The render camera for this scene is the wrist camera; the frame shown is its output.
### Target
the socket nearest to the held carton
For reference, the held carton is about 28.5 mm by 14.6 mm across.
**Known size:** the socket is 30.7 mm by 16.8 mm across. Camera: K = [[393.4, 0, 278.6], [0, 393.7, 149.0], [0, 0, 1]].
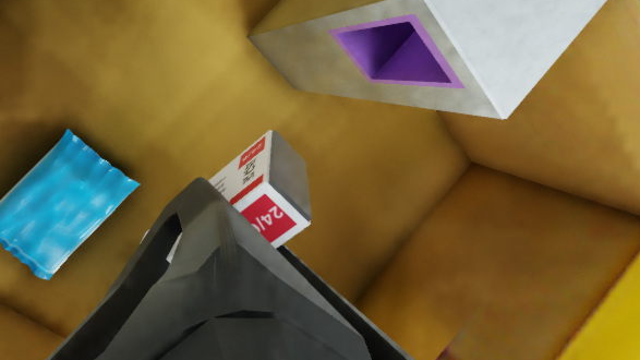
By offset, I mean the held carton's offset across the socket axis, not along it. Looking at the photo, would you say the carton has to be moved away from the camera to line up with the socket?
No
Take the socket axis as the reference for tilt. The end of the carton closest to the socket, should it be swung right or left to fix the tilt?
It should be swung left.
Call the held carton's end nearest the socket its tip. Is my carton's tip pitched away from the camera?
No.
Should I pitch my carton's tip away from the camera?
Yes.
